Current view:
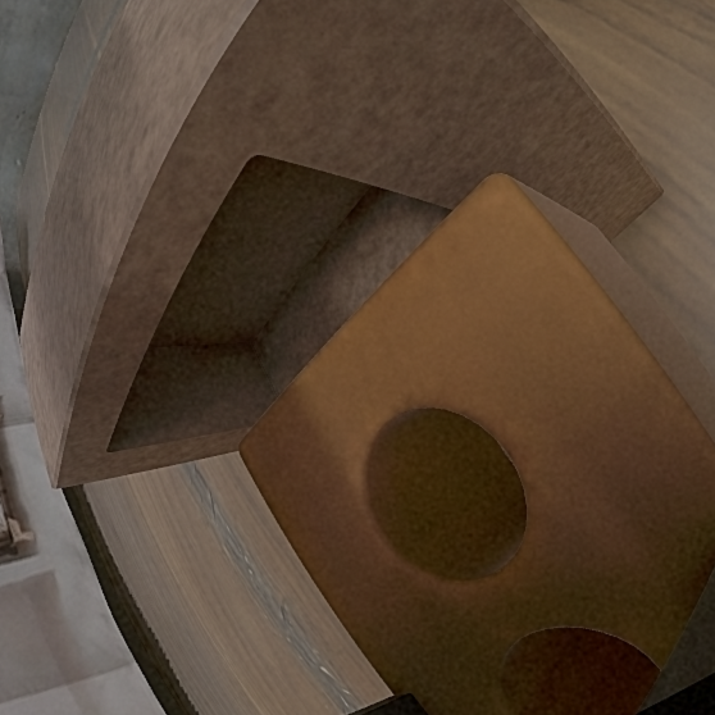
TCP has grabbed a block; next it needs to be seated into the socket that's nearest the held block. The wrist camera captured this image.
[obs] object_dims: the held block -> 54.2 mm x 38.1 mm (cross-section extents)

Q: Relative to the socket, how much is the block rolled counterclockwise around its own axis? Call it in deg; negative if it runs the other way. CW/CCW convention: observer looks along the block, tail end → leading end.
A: -1.5

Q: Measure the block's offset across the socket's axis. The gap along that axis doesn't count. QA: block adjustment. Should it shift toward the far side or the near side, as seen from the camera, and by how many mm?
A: Near side, 3.3 mm

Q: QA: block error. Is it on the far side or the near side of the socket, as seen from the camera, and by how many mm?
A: Far side, 3.3 mm

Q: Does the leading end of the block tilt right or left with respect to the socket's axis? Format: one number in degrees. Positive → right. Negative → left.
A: -1.4

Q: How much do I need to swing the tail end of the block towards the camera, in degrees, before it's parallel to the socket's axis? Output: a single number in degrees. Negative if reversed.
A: +3.3

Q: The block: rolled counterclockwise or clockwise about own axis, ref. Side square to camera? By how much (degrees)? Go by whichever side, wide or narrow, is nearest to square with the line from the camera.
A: counterclockwise, 28.5 degrees
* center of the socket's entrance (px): (275, 338)
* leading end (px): (418, 326)
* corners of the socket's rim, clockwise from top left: (252, 152), (477, 218), (290, 418), (105, 453)
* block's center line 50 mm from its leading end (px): (614, 608)
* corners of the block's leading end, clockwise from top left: (495, 163), (591, 219), (383, 402), (232, 446)
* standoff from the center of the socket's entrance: 8.5 mm
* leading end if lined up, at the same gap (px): (300, 386)
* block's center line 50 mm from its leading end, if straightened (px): (614, 618)
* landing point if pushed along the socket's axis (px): (390, 282)
